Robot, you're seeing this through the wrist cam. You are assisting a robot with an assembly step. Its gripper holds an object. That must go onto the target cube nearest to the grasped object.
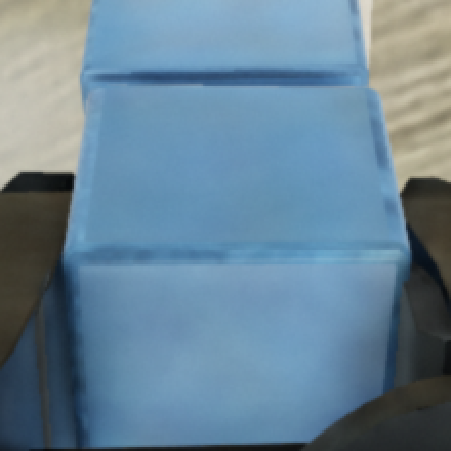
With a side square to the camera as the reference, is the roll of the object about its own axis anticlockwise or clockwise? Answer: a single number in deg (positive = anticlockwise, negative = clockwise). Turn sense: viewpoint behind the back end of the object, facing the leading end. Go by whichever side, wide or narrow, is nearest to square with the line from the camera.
-1.3
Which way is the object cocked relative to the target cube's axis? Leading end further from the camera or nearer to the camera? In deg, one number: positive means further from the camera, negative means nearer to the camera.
4.3
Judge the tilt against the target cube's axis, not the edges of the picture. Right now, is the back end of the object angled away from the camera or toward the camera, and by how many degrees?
Toward the camera, 4.3 degrees
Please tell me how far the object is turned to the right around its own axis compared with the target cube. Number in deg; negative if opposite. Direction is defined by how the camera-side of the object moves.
2.6
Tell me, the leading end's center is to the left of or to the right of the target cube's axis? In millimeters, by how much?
Right, 1 mm
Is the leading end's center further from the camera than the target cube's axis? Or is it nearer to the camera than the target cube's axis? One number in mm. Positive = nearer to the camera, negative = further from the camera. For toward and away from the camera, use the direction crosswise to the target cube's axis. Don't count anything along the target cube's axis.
1
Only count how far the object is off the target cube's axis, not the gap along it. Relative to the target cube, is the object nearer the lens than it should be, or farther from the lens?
Nearer
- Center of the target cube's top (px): [229, 188]
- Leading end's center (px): [234, 209]
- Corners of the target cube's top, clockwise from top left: [74, 72], [371, 67], [363, 289], [103, 296]
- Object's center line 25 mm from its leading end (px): [236, 362]
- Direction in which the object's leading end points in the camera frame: [-0.08, -0.59, 0.80]
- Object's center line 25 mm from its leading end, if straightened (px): [234, 377]
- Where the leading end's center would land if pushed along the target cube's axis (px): [234, 182]
